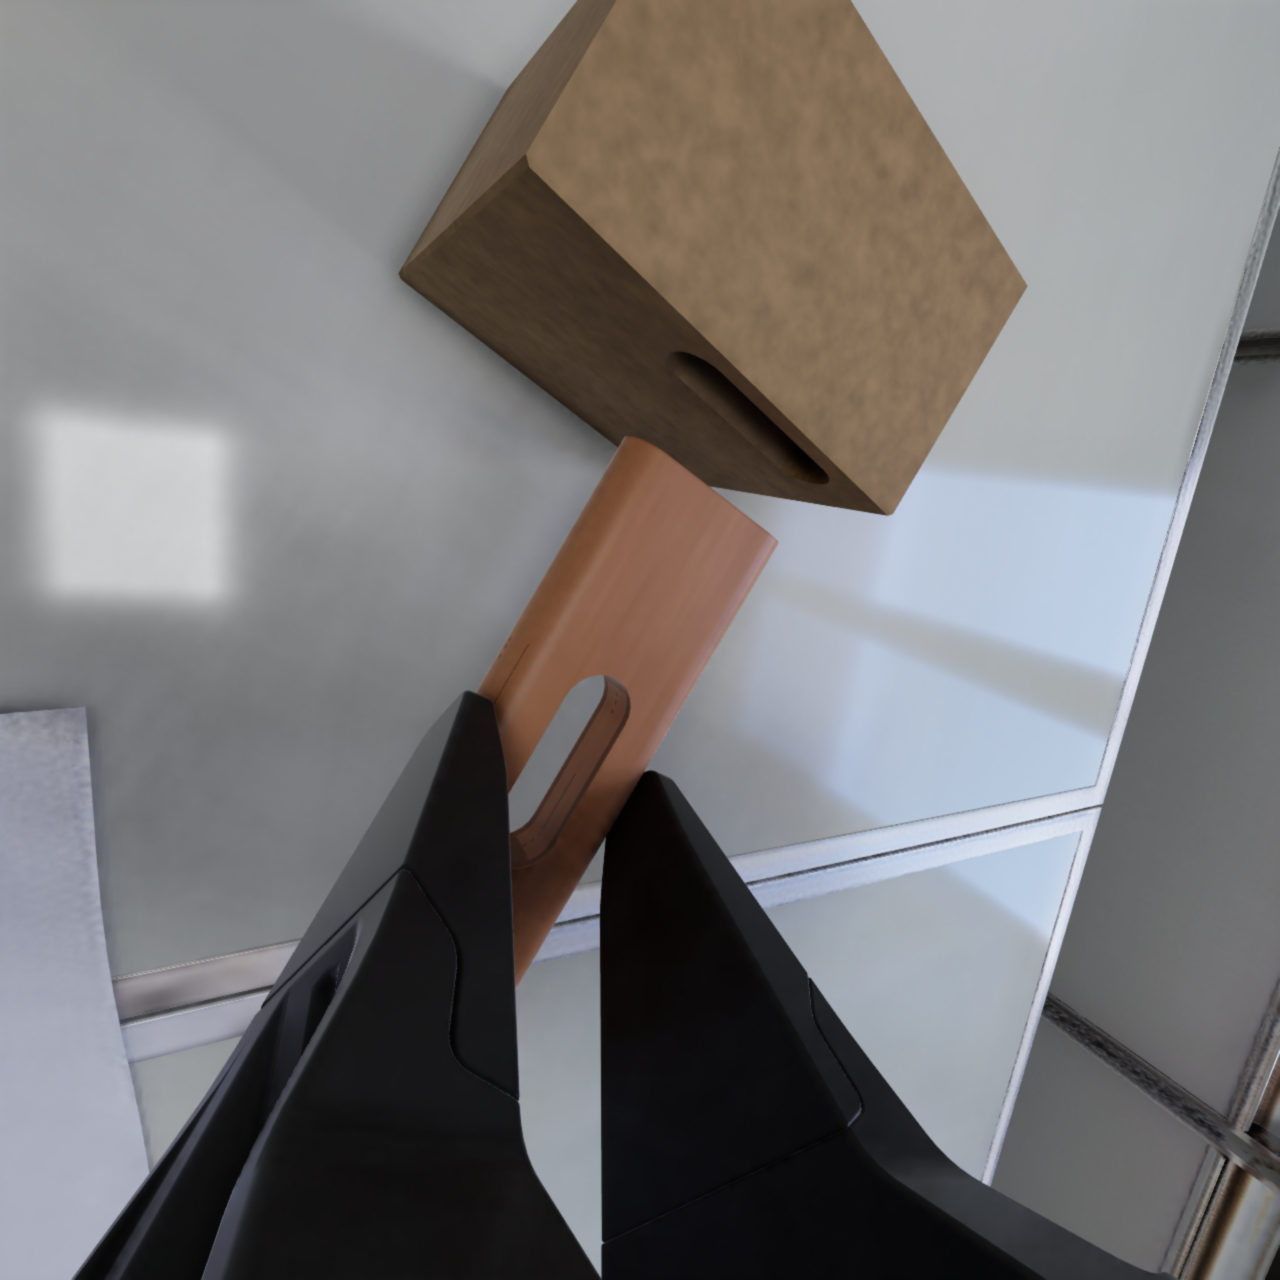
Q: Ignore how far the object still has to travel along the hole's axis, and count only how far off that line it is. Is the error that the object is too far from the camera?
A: Yes
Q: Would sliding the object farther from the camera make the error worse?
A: Yes
